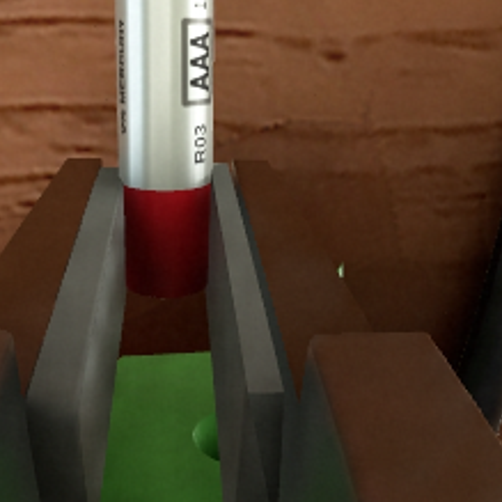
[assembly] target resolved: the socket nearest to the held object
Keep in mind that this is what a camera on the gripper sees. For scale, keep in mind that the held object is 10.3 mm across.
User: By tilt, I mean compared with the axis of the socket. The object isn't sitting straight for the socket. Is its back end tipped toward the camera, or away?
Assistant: Toward

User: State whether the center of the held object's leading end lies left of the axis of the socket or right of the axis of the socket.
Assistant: left

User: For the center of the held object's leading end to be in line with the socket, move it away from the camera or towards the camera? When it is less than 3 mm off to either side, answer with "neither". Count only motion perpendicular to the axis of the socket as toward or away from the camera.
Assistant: towards

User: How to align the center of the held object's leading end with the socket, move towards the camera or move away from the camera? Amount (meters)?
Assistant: 0.006 m towards

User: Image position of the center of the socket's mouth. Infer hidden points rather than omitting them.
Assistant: [248, 435]

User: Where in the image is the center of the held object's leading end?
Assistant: [165, 290]

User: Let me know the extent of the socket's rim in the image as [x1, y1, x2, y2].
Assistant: [193, 407, 304, 467]

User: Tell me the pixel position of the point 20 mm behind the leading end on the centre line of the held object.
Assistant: [165, 119]

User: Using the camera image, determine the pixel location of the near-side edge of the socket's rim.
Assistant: [251, 467]

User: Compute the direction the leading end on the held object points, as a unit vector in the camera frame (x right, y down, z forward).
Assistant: [0.01, 0.94, 0.35]

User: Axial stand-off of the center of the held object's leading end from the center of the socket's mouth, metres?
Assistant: 0.016 m

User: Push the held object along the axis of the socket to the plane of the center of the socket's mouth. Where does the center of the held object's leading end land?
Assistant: [166, 407]
